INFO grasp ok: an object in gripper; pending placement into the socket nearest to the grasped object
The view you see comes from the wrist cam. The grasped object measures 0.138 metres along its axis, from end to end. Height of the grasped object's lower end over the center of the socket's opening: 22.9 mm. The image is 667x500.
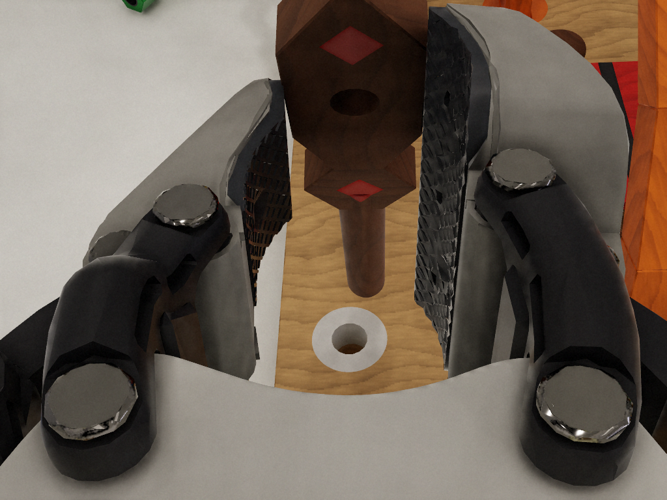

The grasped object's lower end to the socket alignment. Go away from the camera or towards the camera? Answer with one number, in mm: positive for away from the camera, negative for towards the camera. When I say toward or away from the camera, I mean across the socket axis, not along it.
-4.6
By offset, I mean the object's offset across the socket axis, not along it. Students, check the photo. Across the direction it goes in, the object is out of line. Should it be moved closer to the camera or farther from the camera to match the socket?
Closer
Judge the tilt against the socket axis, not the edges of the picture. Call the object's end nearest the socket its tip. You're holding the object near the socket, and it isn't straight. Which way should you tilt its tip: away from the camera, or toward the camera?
toward
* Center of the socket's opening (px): [349, 338]
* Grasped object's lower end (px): [366, 284]
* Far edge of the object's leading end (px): [364, 269]
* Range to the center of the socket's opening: 25.7 cm
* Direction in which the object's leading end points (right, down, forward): [0.06, 0.37, 0.93]
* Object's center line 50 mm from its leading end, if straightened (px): [358, 170]
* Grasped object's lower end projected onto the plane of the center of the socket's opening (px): [369, 324]
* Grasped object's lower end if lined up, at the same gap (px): [345, 298]
